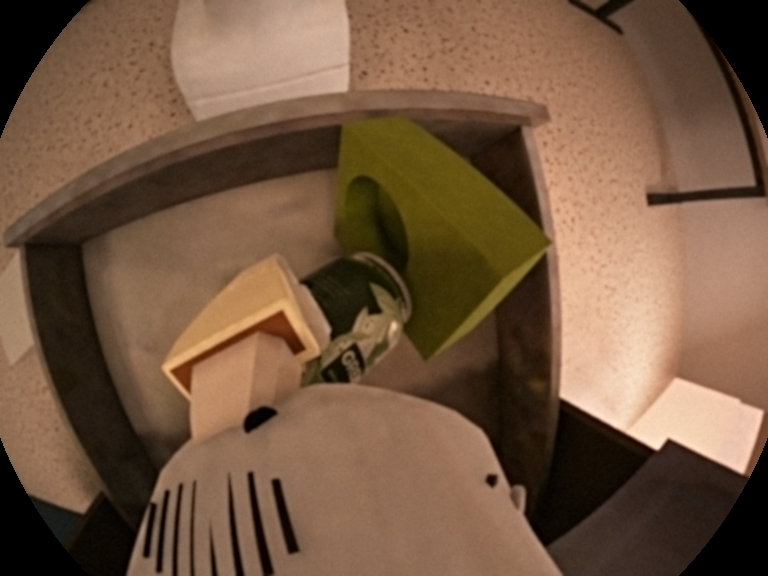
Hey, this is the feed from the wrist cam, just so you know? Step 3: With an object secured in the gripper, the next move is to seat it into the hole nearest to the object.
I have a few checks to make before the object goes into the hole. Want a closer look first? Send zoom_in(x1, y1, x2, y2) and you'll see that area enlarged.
zoom_in(210, 80, 590, 460)
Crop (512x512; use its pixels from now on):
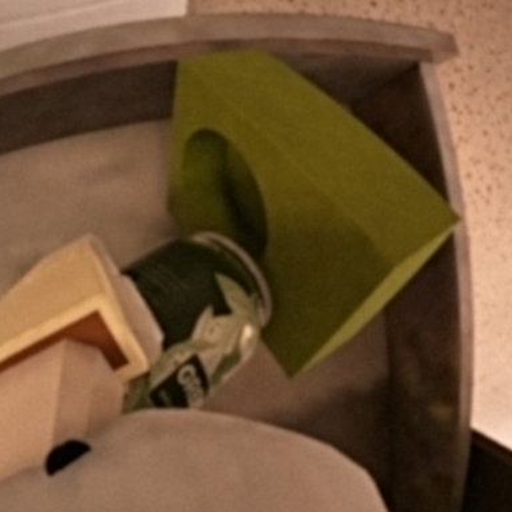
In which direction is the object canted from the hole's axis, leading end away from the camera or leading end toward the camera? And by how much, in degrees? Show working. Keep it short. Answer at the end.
If it were straight, the object would be seen about 66° from end-on
It's seen about 57° from end-on
Its tail end leans 66 - 57 = 9° toward the camera, so its leading end points away from the camera
So: away, 9°
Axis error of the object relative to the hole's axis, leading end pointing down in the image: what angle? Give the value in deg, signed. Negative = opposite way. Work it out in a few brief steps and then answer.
Leading end at [226, 282]
30 mm back along its center line: [181, 318]
If it were straight, that would be at [171, 309]
The difference has a component of 10.7 px down in the image
At about 2.23 px/mm, that's 10.7 / 2.23 = 4.8 mm
Its tail end leans asin(4.8 / 30) = 9° that way, so its leading end points up in the image
So: -9
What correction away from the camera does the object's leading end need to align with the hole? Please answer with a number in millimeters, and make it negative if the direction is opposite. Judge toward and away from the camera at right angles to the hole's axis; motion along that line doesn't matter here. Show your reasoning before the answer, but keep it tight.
Leading end at [226, 282], hole at [219, 202]
Gap along the axis ≈ 8.1 mm
Pushed straight in, it lands at [239, 275]
Its miss has a component of 10.3 px away from the camera
Scale that way ≈ 0.97 px/mm
Offset = 10.3 / 0.97 = 10.6 mm
So: -10.6
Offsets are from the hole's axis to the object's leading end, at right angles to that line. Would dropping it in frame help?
No
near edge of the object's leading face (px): [260, 270]
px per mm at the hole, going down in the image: 2.1
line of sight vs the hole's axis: 62°
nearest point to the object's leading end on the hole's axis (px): [204, 208]
